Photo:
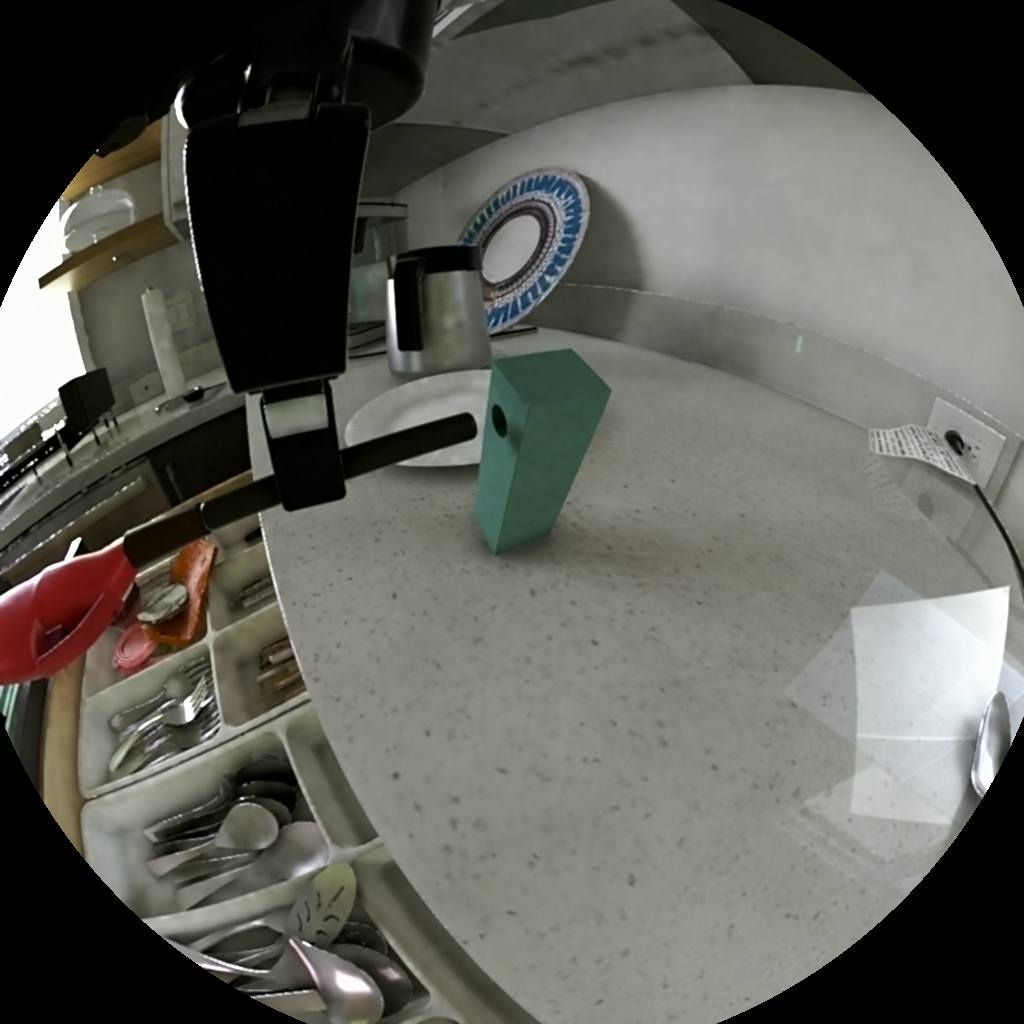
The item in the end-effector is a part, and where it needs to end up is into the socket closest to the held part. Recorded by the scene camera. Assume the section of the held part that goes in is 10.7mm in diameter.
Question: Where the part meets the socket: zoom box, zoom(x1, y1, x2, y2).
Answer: zoom(400, 340, 540, 480)
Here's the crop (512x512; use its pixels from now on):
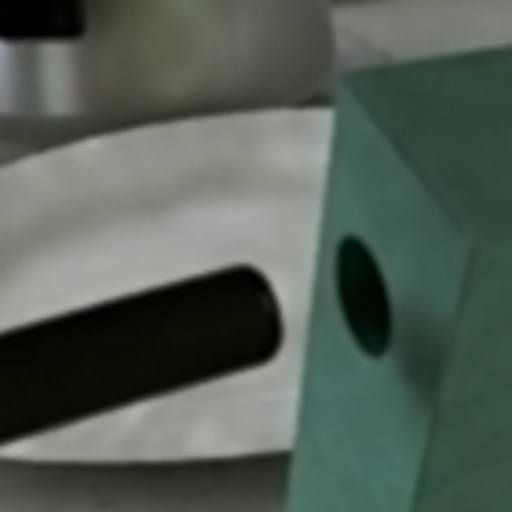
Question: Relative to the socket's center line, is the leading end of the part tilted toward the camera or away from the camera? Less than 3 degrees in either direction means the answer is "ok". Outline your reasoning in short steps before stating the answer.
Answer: If it were straight, the part would be seen about 71° from end-on
It's seen about 70° from end-on
Its back end leans 71 - 70 = 1° toward the camera, so its leading end points away from the camera
So: ok
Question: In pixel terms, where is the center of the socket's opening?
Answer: [362, 297]
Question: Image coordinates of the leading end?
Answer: [268, 309]
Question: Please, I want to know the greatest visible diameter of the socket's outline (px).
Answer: 128 px
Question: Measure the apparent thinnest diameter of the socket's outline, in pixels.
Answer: 50 px
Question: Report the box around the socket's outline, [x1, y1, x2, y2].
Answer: [334, 234, 392, 359]
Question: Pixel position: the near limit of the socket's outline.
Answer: [388, 291]
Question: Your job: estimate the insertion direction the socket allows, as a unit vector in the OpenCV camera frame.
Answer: [0.88, -0.31, 0.35]
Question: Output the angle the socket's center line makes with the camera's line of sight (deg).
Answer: 67 degrees
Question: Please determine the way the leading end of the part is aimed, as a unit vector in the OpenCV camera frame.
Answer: [0.87, -0.33, 0.37]
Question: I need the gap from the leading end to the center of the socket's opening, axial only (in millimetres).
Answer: 11.1 mm
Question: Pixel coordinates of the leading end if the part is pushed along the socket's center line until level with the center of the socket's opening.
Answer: [367, 285]
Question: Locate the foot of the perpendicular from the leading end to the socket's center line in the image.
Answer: [264, 322]
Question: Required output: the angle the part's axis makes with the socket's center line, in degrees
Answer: 1 degree
